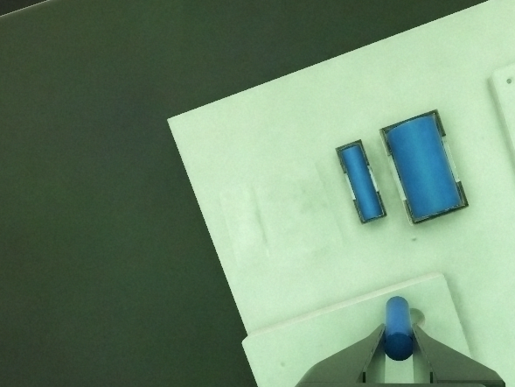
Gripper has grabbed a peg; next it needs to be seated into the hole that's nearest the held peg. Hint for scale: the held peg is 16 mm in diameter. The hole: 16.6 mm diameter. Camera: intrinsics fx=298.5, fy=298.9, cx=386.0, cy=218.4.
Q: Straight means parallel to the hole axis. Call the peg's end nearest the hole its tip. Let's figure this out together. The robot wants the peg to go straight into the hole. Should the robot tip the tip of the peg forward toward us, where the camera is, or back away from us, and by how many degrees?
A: Back away from us, 3 degrees.

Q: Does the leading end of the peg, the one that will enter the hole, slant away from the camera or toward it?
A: toward

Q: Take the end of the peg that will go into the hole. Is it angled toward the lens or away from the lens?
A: Toward the lens

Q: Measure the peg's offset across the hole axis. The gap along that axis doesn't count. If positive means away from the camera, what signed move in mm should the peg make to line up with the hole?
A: +11.1 mm

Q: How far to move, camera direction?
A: 11.1 mm away from the camera.

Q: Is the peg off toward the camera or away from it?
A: toward

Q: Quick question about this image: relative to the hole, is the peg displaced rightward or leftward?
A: It's displaced leftward.

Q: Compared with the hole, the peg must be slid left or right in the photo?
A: Right

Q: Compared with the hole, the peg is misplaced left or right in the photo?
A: Left
